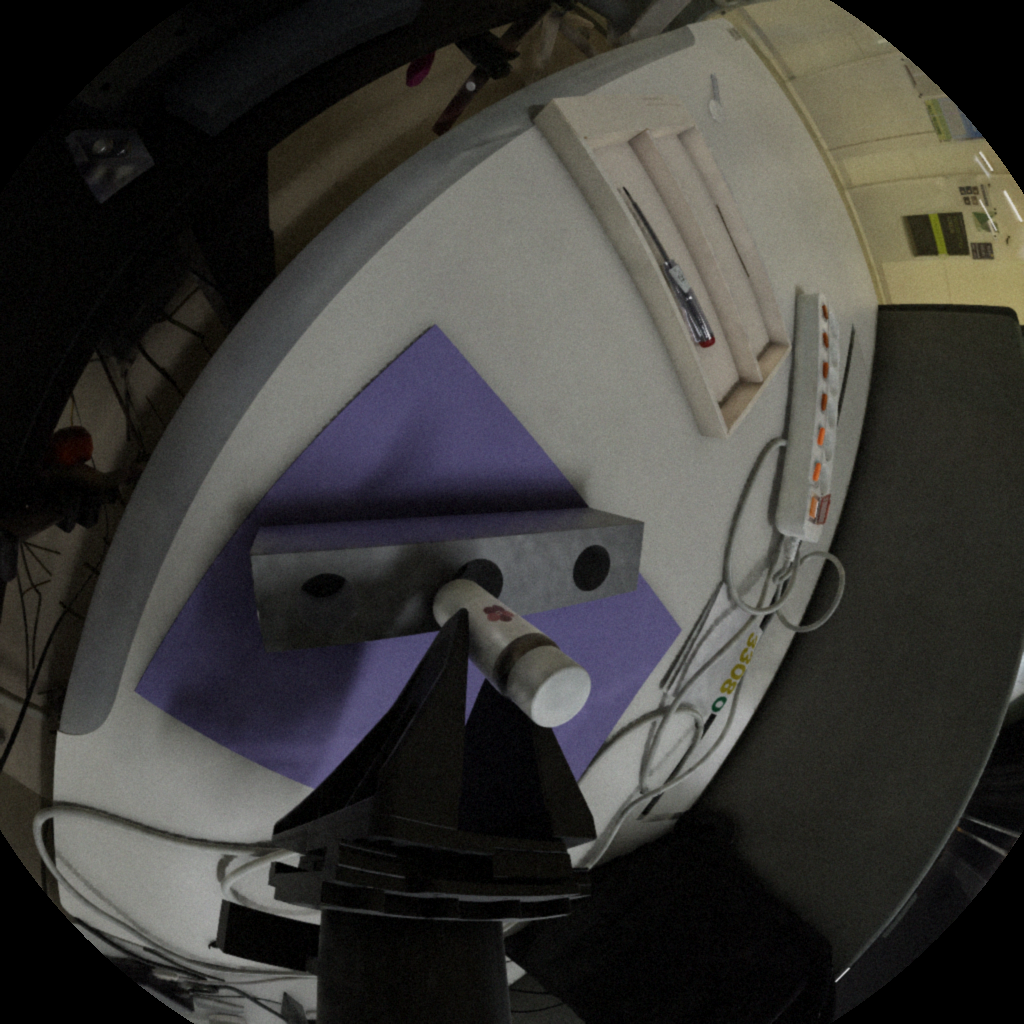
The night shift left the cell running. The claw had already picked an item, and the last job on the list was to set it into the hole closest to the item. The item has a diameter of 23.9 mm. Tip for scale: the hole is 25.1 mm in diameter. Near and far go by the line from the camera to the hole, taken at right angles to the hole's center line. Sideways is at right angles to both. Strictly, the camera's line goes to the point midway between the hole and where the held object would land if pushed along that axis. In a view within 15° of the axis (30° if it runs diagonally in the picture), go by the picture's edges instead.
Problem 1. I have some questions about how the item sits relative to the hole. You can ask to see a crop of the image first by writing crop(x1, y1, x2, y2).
crop(400, 530, 610, 740)
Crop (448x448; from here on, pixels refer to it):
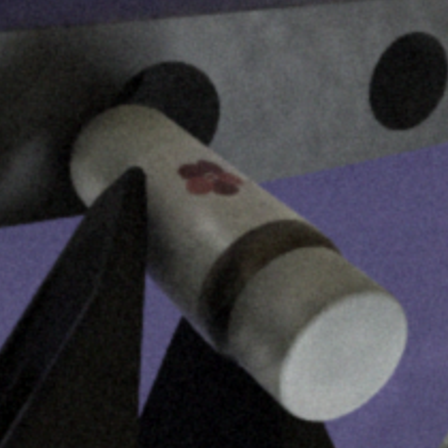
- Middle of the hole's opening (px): (165, 119)
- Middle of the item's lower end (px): (122, 156)
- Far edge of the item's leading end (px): (159, 187)
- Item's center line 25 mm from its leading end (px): (175, 206)
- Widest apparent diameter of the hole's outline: 122 px
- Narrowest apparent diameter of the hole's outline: 103 px
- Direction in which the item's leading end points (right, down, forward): [-0.49, -0.17, 0.86]
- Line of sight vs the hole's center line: 32°
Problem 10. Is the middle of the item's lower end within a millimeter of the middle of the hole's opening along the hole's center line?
Yes
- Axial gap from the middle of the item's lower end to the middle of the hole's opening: 1 mm
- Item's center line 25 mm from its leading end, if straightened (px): (175, 207)
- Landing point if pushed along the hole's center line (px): (120, 155)
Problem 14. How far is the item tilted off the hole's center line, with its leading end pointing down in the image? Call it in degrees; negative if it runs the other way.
0
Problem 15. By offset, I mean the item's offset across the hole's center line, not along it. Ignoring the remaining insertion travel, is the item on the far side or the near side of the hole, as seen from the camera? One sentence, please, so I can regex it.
It is on the near side.
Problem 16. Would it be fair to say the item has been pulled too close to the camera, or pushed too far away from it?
pulled
